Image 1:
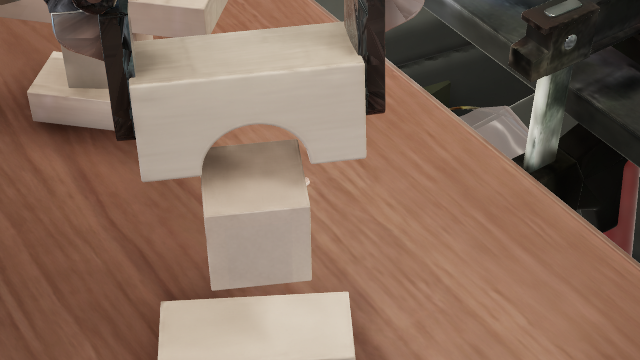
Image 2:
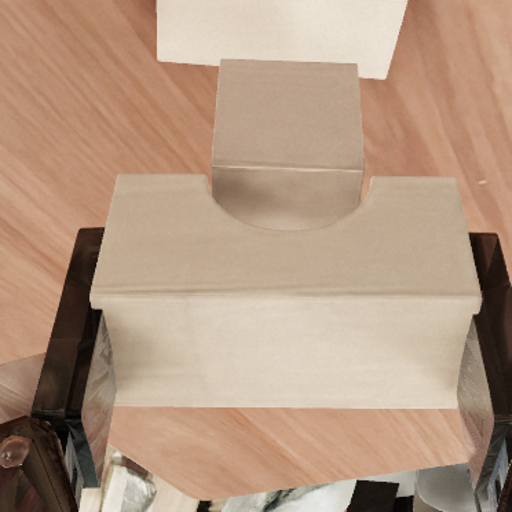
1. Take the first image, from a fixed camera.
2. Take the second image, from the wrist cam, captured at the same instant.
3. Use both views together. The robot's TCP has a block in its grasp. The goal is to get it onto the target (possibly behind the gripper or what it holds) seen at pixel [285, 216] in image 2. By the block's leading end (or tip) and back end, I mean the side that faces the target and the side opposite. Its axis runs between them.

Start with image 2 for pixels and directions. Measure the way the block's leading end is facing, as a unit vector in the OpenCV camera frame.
[0.00, -0.60, 0.80]
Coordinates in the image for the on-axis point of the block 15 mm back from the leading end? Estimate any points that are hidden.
(286, 291)
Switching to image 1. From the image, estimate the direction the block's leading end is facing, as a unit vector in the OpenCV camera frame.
[0.04, 0.86, 0.50]
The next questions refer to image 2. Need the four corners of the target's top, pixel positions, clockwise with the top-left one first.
(208, 167), (367, 171), (352, 259), (212, 256)
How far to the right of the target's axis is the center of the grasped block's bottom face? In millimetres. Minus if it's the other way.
0.3
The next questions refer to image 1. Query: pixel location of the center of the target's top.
(252, 175)
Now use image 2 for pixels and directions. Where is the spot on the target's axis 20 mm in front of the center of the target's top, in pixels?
(284, 306)
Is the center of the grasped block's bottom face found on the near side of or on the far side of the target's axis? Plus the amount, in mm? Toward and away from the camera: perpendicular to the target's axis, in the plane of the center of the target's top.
near side, 4.8 mm
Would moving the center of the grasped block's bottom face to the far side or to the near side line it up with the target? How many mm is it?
far side, 4.8 mm
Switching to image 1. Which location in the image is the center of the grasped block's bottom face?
(250, 146)
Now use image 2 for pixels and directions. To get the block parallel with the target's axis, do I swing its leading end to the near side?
yes
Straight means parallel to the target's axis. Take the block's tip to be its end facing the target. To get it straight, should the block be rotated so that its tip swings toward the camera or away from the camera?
Toward the camera
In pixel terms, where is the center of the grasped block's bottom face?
(286, 231)
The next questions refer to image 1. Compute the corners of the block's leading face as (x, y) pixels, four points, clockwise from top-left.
(139, 133), (348, 111), (367, 159), (141, 183)
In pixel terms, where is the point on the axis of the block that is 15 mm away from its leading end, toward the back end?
(246, 97)
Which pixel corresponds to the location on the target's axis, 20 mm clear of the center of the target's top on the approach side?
(248, 118)
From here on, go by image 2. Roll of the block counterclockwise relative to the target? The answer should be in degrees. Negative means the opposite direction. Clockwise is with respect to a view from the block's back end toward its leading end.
1
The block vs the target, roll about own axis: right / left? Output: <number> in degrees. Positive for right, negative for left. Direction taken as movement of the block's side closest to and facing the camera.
-1
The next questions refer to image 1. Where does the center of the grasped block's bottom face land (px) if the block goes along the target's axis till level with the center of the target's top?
(251, 164)
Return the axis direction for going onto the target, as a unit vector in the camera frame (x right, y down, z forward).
[0.01, 0.76, 0.65]
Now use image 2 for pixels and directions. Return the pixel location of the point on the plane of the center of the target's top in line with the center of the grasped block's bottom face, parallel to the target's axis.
(286, 202)
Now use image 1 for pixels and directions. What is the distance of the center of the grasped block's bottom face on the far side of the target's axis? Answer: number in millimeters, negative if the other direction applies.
4.8
